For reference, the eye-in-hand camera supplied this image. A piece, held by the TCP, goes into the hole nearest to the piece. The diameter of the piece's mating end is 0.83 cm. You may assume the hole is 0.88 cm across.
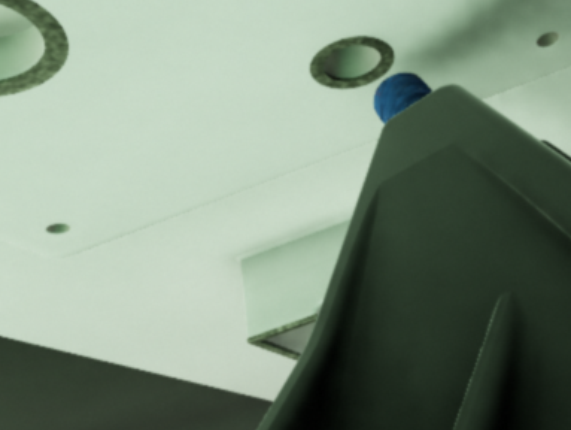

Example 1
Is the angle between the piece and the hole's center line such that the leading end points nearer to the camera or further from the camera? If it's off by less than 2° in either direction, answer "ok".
Further

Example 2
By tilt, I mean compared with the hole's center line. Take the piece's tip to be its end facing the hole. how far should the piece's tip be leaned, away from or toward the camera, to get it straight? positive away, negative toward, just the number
-32°

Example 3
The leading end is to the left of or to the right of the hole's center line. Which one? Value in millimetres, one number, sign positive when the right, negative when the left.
6

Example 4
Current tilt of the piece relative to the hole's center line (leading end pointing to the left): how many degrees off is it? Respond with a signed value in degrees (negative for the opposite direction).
10

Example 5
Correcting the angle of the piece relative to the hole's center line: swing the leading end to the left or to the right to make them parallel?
Right
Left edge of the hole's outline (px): (323, 71)
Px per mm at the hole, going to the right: 6.7
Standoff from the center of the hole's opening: 8 mm
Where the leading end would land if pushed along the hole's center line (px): (388, 55)
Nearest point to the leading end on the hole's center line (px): (362, 106)
